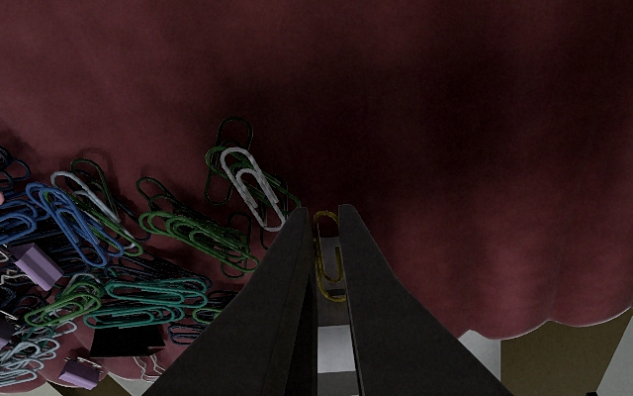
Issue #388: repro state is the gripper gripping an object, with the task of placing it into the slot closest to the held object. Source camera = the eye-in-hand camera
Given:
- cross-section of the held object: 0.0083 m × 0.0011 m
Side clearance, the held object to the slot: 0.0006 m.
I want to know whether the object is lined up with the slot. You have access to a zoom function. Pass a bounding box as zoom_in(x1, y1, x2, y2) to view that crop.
zoom_in(260, 210, 400, 350)
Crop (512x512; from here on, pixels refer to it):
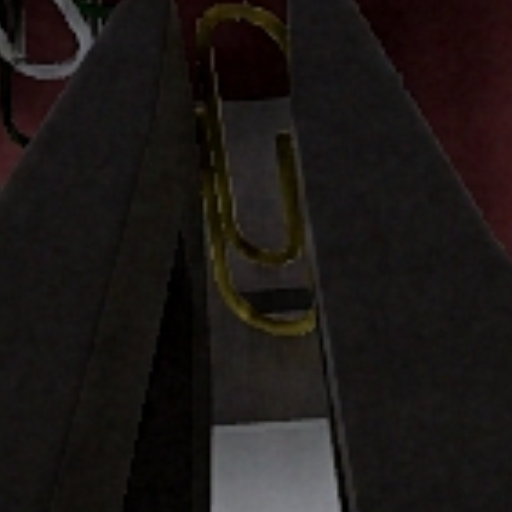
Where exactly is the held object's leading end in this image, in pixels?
[276, 331]
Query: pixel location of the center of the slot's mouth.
[299, 299]
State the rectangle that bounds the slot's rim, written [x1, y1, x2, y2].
[234, 283, 364, 314]
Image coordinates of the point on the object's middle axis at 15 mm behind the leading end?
[256, 177]
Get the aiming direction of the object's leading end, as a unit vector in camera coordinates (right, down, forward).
[0.11, 0.81, 0.57]
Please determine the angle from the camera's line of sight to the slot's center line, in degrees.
37.8
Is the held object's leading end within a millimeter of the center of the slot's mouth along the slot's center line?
Yes
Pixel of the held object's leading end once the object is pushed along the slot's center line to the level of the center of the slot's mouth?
[276, 337]
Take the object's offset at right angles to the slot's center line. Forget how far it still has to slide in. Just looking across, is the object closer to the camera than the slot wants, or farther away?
closer
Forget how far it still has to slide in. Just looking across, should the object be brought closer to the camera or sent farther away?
farther away
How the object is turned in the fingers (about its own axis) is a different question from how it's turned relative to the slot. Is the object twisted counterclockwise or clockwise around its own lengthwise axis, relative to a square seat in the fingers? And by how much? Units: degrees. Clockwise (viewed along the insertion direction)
21.9 degrees clockwise
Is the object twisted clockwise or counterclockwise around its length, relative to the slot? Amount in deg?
22.5 degrees clockwise
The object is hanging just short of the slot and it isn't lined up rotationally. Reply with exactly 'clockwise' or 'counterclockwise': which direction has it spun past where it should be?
clockwise
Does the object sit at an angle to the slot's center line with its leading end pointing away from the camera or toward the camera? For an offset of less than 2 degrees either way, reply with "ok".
Toward
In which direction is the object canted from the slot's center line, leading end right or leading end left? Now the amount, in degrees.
0.8 degrees right
